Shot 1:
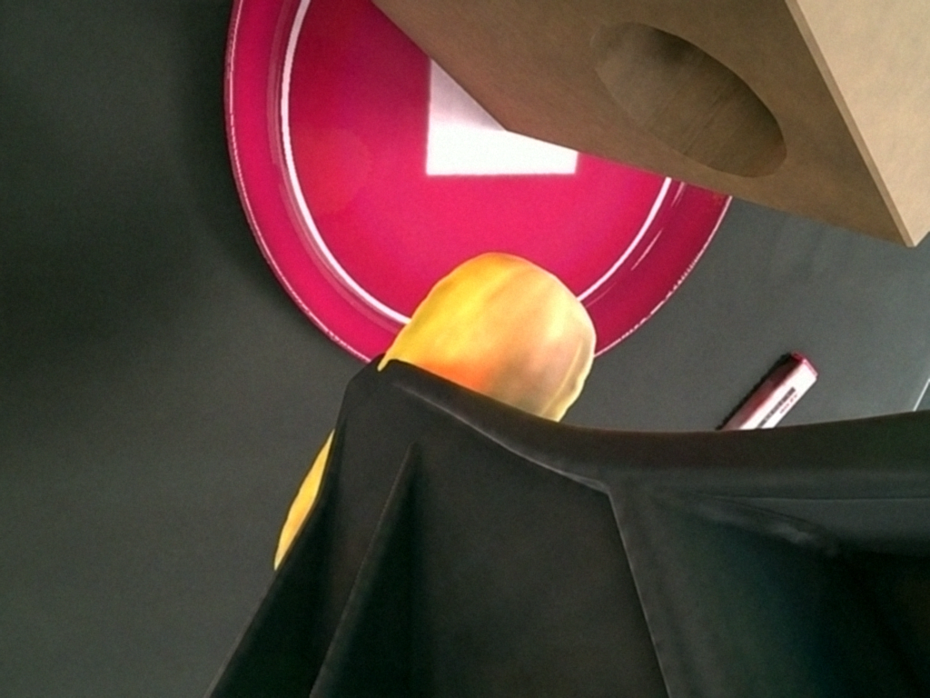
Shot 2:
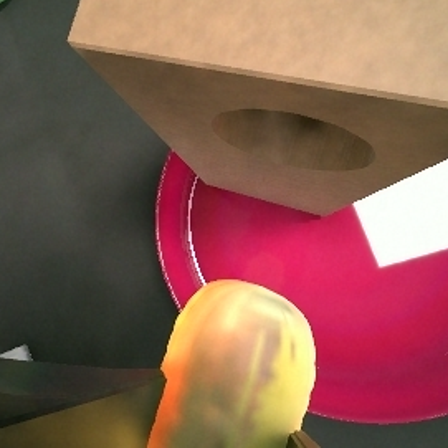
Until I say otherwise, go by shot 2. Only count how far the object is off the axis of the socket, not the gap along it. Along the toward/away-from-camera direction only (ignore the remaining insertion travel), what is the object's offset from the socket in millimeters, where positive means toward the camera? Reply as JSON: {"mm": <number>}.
{"mm": -4.3}
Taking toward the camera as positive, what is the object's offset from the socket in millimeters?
-4.3 mm
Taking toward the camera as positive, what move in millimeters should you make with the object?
4.3 mm
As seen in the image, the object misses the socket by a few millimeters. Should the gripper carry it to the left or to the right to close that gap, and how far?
To the left, 3.7 mm
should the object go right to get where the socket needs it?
no
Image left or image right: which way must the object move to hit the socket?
Image left
